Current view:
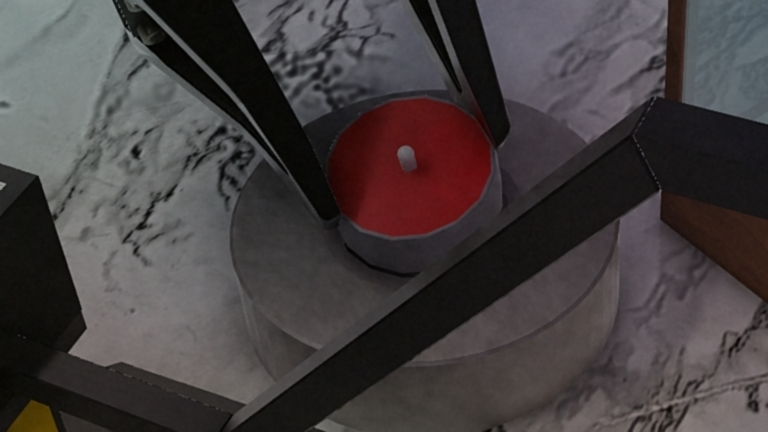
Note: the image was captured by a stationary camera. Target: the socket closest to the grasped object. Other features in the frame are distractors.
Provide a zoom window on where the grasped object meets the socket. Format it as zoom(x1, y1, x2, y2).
zoom(210, 30, 520, 340)
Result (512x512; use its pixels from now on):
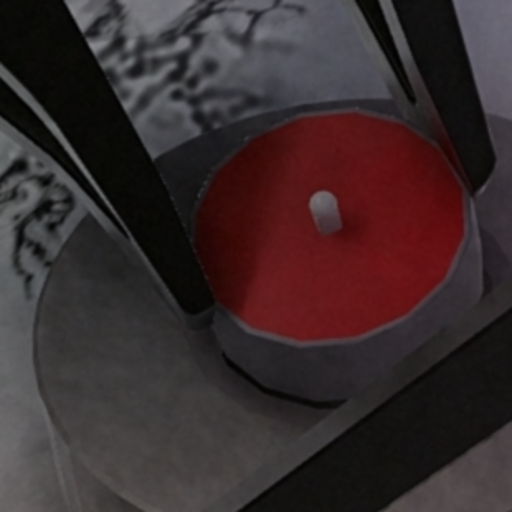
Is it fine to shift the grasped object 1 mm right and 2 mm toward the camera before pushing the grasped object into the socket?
Not yet. That move goes the wrong way. Tilt the grasped object's rear end 5.1° right and 12.3° away from the camera, pivoting on its bottom. Shift the grasped object 1 mm right and 2 mm away from the camera. Then slide it straight in.
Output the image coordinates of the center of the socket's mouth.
(351,305)
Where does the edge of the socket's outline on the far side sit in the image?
(341,208)
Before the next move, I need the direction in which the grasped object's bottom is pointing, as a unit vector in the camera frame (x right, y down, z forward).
[0.16, 0.53, 0.83]
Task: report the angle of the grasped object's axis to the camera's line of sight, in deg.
34.0
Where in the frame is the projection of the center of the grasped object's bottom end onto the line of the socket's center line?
(347,272)
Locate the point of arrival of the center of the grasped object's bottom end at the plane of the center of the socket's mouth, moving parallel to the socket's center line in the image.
(347,313)
